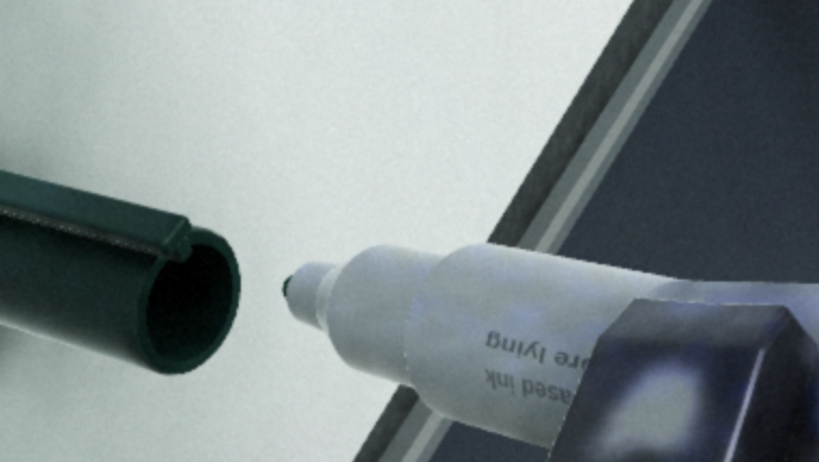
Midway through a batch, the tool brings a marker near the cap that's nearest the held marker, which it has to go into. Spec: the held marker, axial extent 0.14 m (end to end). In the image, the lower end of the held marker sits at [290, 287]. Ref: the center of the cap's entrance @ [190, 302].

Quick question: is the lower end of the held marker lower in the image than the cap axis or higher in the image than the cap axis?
higher
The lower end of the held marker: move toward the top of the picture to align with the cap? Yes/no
no
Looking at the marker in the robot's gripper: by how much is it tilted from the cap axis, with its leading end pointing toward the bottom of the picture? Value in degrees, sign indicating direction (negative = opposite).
0
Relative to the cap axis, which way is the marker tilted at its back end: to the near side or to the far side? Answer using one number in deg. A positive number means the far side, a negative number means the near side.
-16
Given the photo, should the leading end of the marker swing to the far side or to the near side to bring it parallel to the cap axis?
near side
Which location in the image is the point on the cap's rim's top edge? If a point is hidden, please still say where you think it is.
[207, 244]
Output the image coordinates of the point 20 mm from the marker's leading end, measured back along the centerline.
[407, 315]
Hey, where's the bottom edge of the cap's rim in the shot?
[172, 361]
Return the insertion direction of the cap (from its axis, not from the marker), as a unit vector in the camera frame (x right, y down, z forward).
[-0.90, -0.20, 0.39]
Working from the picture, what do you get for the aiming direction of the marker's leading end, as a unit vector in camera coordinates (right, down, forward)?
[-0.76, -0.14, 0.63]
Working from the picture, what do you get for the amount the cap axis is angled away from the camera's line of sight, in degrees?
50 degrees
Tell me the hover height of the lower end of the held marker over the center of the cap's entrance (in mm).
13 mm
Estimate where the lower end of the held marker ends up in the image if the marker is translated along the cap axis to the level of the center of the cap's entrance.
[198, 263]
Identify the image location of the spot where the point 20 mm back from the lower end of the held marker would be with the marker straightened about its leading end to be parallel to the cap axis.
[441, 326]
